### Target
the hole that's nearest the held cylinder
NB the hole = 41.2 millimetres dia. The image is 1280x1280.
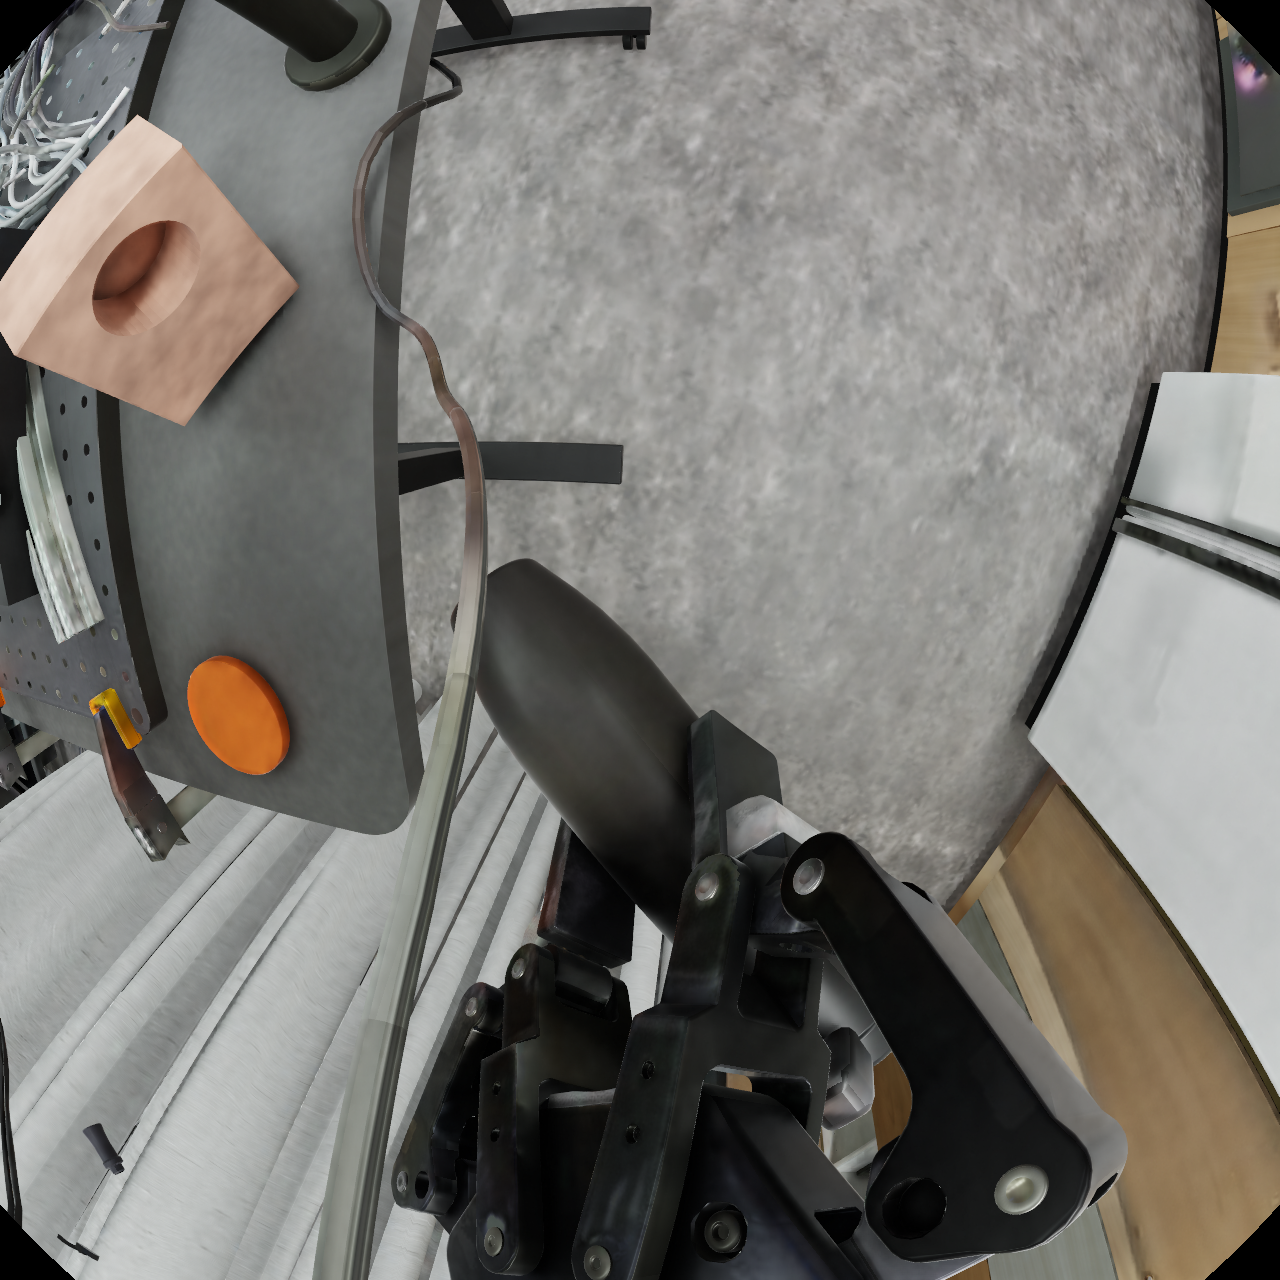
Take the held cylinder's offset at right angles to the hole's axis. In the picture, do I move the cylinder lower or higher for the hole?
Move it lower in the picture.
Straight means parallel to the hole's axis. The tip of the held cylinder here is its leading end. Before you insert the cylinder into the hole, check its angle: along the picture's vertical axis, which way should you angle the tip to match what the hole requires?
Down
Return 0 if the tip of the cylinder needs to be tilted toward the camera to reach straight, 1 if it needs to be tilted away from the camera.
0
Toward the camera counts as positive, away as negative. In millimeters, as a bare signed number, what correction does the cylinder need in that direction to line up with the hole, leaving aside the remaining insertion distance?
0.9
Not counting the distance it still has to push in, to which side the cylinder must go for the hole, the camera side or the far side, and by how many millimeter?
To the camera side, 0.9 mm.
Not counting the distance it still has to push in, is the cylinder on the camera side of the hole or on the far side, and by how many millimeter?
On the far side, 0.9 mm.
